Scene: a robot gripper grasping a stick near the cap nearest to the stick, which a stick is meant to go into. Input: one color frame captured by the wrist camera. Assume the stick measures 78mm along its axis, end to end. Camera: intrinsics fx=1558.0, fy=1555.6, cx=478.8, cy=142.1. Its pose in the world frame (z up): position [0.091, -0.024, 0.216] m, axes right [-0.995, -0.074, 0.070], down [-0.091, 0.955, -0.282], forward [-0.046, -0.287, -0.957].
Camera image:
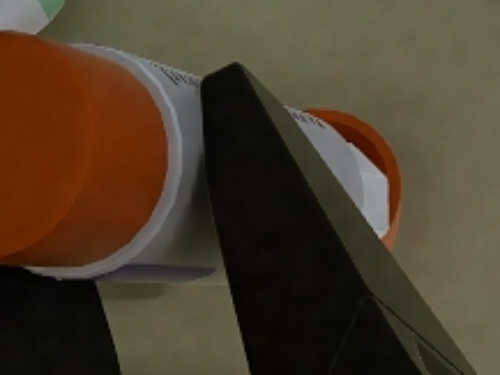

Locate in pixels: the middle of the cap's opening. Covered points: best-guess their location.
[318, 186]

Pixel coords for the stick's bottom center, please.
[328, 206]

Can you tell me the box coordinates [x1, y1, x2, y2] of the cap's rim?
[248, 120, 388, 254]

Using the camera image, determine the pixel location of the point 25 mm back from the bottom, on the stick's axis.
[251, 192]

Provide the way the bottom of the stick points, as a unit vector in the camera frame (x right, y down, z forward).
[0.25, 0.10, 0.96]

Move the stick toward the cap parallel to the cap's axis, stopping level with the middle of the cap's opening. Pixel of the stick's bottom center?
[329, 217]

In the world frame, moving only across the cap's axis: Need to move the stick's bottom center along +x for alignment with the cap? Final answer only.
yes

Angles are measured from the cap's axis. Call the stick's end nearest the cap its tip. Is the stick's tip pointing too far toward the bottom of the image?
No

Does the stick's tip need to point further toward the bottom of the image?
Yes

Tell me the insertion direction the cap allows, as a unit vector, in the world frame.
[0.00, 0.00, -1.00]

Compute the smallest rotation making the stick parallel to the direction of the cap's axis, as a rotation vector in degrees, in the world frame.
[12, -18, 0]

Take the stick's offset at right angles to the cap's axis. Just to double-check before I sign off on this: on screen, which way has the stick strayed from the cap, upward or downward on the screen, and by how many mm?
Downward, 4.1 mm

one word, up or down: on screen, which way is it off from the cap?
down

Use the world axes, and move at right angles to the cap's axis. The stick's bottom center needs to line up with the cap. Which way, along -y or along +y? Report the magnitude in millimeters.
4.0 mm -y
